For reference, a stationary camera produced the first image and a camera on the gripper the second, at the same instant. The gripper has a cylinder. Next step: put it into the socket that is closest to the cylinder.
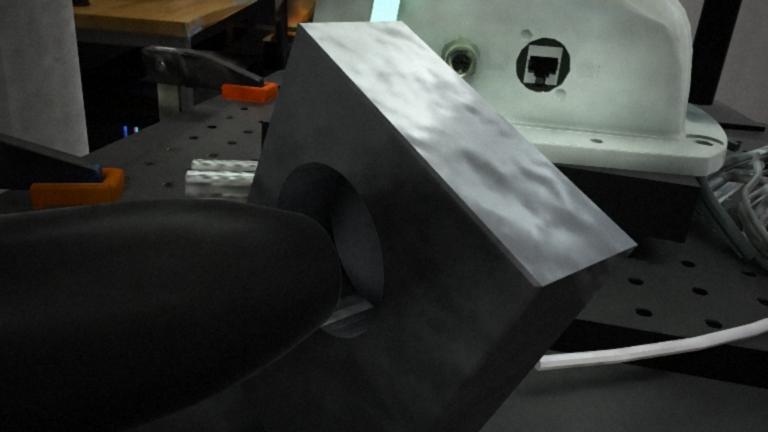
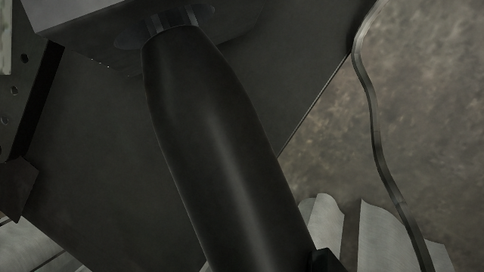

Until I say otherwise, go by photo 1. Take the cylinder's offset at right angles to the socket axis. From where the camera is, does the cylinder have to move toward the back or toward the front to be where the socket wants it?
front
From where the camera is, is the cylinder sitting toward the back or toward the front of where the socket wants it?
back
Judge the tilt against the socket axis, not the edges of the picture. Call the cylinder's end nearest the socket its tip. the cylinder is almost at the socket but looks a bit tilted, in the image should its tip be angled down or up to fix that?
its tip should be angled up.
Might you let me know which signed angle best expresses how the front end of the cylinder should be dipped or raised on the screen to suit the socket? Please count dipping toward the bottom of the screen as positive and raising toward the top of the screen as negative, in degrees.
-3.3°
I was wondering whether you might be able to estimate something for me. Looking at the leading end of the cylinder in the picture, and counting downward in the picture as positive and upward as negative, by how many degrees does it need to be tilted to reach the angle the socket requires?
-3.3°
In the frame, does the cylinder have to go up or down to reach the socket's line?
It has to go up in the frame.
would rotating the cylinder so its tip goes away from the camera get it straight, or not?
no
